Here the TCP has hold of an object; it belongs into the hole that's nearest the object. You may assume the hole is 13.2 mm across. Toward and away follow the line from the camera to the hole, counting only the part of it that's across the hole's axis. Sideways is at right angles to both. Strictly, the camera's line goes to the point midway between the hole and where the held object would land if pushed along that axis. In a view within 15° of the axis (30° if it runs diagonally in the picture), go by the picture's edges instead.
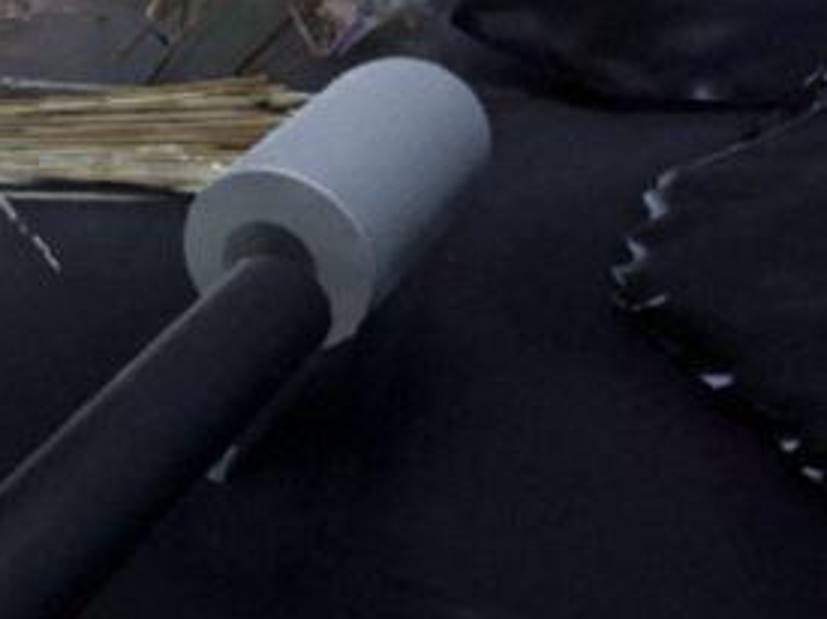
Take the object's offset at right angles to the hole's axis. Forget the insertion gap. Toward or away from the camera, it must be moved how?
Away from the camera
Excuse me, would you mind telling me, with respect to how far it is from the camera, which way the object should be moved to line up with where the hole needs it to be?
Farther from the camera
